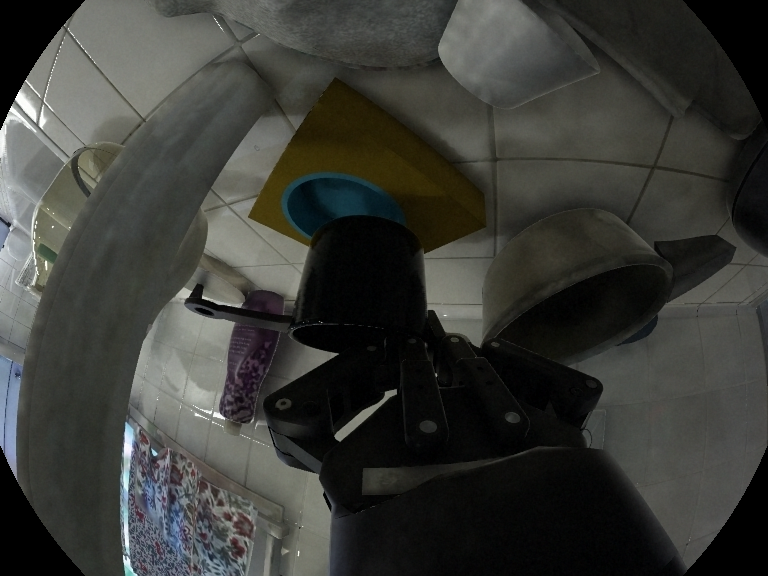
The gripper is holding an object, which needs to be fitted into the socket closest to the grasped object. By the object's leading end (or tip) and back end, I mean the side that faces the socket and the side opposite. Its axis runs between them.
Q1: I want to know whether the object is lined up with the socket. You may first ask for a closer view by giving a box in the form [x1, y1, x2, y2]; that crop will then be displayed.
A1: [240, 120, 520, 400]
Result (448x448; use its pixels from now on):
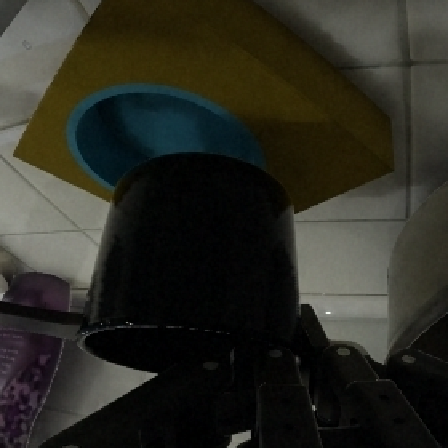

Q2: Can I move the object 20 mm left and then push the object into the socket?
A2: No. Swing the object's back end 5° left, pivoting on its leading end. Then make that move, and guide it straight in.

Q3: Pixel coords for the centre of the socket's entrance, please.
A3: [163, 158]

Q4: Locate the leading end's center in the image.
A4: [203, 203]

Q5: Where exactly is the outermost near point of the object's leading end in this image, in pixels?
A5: [222, 150]

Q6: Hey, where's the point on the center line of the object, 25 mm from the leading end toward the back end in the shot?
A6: [198, 261]

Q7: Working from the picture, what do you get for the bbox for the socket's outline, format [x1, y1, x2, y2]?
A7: [76, 92, 254, 207]

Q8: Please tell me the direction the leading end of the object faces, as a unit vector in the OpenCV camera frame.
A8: [0.06, -0.91, 0.41]

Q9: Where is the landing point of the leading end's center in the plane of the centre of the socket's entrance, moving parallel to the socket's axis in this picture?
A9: [211, 170]

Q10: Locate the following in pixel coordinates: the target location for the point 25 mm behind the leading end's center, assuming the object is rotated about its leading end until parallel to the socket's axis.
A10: [191, 260]
